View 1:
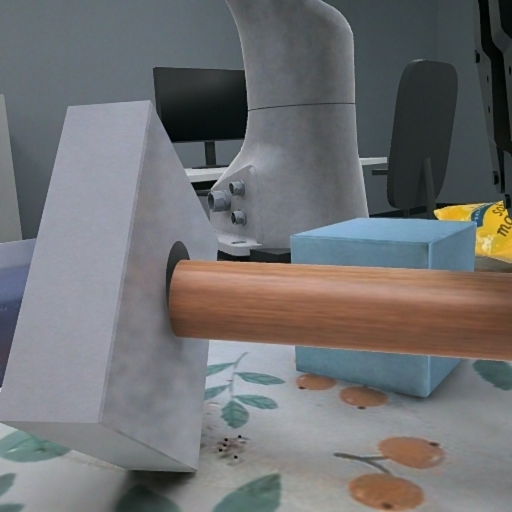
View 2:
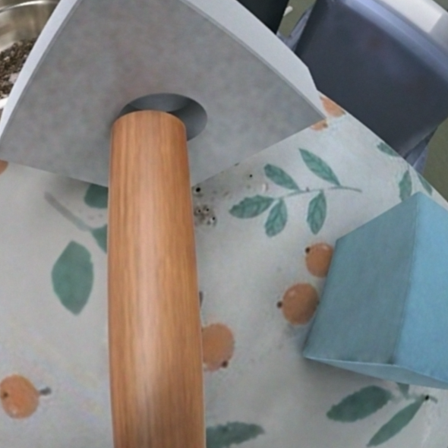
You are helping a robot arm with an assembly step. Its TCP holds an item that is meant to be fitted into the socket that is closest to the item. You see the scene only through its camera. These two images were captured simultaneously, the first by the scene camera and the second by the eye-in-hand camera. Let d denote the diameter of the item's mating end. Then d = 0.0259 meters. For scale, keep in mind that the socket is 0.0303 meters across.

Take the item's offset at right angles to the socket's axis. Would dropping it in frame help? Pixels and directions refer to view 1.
No
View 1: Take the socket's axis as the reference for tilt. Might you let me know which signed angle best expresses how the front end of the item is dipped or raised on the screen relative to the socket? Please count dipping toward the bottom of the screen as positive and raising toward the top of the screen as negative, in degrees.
-4°
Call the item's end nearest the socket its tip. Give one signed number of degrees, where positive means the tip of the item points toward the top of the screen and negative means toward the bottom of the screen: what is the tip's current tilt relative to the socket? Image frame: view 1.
4
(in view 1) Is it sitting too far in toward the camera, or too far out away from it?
Too far in toward the camera
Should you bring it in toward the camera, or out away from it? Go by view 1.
Out away from it
